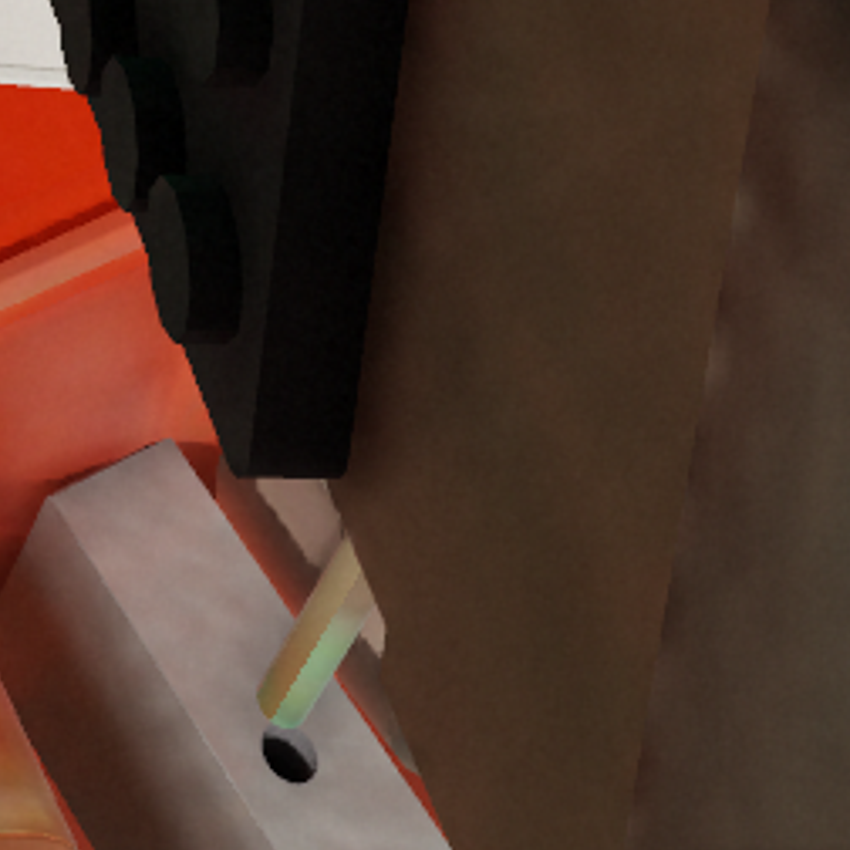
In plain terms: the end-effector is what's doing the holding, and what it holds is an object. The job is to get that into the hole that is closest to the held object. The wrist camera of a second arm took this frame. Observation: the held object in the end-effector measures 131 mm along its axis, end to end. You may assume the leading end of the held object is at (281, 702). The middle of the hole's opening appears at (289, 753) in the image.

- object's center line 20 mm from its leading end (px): (315, 645)
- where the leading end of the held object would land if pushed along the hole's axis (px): (266, 723)
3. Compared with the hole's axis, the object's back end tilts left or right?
left
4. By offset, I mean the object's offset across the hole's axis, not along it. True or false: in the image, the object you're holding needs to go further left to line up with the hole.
False
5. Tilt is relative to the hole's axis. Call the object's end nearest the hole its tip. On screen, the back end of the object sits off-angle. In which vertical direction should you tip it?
Up
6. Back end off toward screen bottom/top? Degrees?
Toward screen bottom, 2°
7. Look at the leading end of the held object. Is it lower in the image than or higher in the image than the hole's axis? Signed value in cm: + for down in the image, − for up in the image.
-0.4
